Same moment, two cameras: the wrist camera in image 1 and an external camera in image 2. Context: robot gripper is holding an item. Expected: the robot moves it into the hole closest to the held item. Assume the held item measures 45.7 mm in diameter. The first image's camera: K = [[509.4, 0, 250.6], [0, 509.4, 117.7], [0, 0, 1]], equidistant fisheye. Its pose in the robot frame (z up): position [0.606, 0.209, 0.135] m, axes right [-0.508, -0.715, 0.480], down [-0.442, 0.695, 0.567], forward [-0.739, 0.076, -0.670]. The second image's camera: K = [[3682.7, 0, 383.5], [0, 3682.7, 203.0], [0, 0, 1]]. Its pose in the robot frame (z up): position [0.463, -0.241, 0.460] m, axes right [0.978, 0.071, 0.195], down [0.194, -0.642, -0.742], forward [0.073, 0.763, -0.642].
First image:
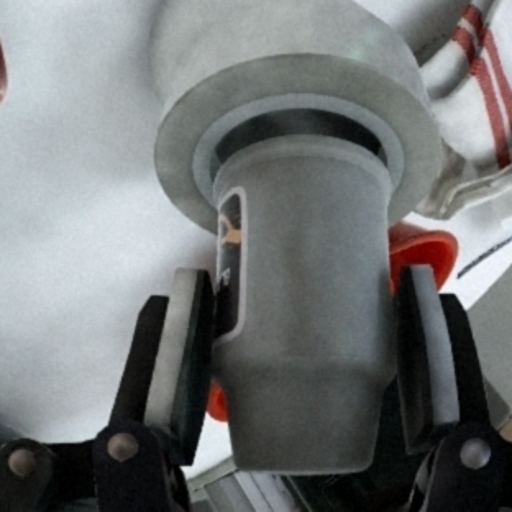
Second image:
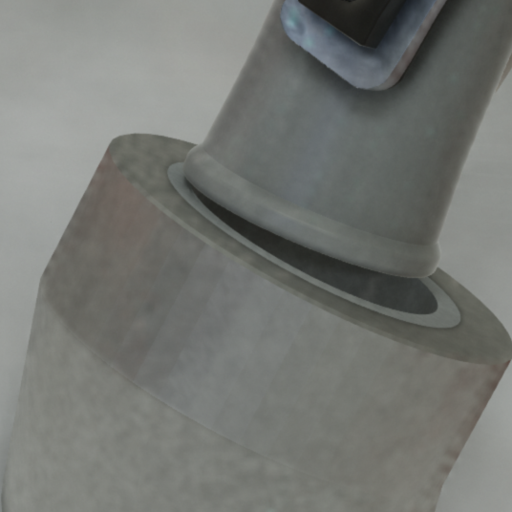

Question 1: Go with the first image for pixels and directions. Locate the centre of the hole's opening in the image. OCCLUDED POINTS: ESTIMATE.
[298, 174]
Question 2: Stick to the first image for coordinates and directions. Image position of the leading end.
[302, 187]
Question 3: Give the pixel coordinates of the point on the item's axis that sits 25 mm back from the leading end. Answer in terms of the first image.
[304, 275]
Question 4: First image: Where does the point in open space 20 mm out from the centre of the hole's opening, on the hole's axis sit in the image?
[300, 238]
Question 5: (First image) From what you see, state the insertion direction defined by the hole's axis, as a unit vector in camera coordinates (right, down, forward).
[0.04, -0.67, 0.74]
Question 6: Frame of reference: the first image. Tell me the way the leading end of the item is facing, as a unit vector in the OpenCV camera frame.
[0.04, -0.73, 0.68]
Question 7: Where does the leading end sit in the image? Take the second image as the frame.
[306, 224]
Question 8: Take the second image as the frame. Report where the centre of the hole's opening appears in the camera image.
[314, 243]
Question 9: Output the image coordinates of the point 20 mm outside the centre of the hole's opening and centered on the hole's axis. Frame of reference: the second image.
[370, 138]
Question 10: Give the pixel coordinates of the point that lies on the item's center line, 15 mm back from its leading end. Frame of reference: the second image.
[341, 142]
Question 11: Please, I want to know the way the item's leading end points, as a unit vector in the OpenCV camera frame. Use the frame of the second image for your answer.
[-0.39, 0.91, 0.16]
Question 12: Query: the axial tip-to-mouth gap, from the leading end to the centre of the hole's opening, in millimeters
2.2
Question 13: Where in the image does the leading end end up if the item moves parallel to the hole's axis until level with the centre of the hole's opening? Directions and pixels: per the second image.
[300, 235]
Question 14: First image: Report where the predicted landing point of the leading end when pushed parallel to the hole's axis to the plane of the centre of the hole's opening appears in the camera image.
[302, 181]
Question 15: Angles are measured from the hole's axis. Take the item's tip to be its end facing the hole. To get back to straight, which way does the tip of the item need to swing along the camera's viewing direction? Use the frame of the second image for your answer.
Away from the camera
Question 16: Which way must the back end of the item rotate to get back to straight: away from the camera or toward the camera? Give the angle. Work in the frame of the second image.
Toward the camera, 1.8°
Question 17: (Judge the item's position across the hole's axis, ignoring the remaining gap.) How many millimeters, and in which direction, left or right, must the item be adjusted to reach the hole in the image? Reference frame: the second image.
2.7 mm, right
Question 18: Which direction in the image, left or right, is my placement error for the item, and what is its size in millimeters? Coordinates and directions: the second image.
Left, 2.7 mm
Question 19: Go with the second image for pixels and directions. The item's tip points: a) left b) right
b
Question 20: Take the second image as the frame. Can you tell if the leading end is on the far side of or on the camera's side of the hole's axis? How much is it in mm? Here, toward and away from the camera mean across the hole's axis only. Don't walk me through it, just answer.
0.1 mm to the far side
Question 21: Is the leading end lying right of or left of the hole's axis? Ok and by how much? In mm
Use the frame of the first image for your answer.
0.8 mm right
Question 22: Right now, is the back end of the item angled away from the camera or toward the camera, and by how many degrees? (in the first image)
Away from the camera, 5.0 degrees
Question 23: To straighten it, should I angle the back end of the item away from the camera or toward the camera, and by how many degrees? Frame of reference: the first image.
Toward the camera, 5.0 degrees
